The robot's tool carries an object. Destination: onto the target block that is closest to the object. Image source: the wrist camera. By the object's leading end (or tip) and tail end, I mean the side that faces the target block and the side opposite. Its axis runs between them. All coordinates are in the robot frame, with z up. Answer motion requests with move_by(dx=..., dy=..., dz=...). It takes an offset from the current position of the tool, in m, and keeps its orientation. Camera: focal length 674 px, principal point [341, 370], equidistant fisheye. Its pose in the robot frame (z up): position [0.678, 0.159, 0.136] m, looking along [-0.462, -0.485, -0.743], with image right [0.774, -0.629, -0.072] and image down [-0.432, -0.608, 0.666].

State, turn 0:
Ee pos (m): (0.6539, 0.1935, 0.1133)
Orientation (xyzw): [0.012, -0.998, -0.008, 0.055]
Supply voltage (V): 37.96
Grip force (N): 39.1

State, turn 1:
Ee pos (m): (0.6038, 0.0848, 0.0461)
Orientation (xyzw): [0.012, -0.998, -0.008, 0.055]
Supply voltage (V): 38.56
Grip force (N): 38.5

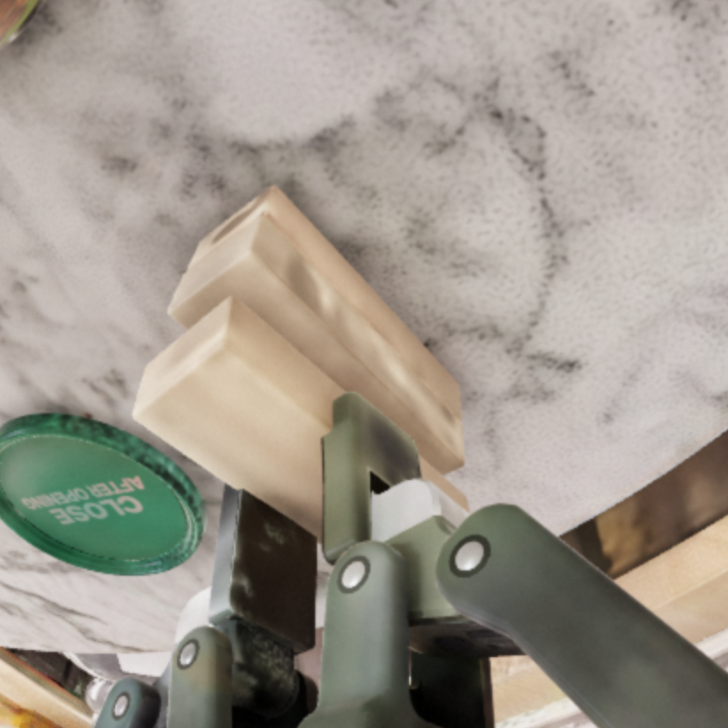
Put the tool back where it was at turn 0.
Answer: move_by(dx=0.0501, dy=0.1087, dz=0.0672)
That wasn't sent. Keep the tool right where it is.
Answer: move_by(dx=0.0000, dy=0.0000, dz=0.0000)
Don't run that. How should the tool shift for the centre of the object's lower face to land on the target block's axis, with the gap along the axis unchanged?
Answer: move_by(dx=0.0012, dy=0.0010, dz=0.0000)
